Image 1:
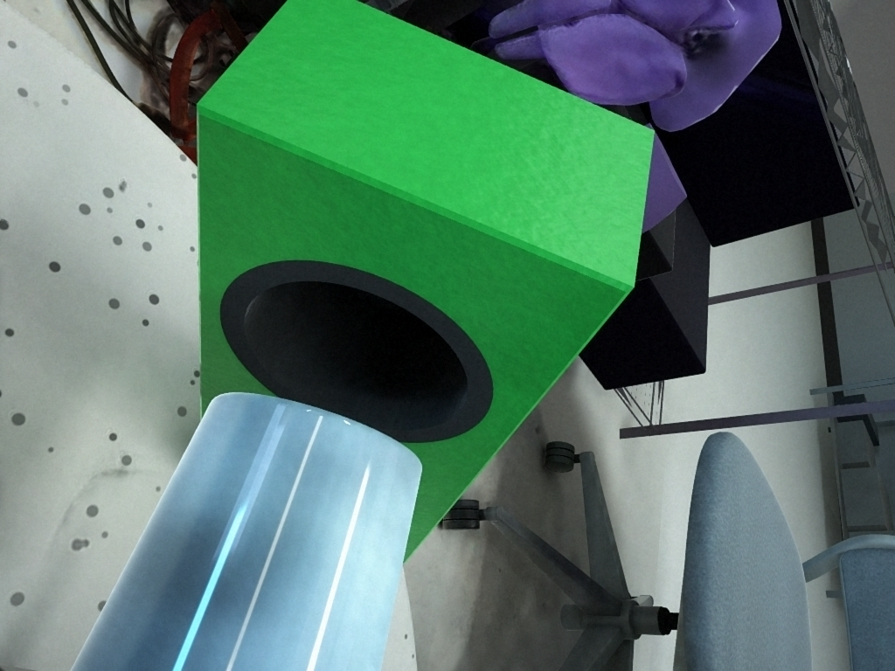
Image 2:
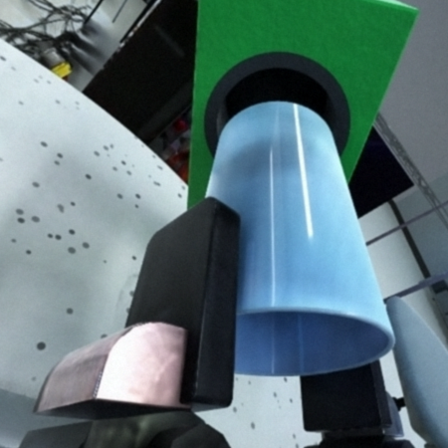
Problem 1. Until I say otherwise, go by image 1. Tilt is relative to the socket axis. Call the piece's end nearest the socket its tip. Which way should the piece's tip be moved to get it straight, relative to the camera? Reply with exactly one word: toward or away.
away

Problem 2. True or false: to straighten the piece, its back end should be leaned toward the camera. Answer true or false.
true

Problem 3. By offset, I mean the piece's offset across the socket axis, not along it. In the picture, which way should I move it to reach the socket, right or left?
right

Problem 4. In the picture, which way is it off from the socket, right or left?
left

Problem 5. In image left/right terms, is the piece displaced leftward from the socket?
Yes

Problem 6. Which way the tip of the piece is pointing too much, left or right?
It points too much to the left.

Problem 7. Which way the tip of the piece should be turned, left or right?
It should be turned to the right.

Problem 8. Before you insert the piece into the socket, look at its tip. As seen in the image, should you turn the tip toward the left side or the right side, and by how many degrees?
The right side, 4 degrees
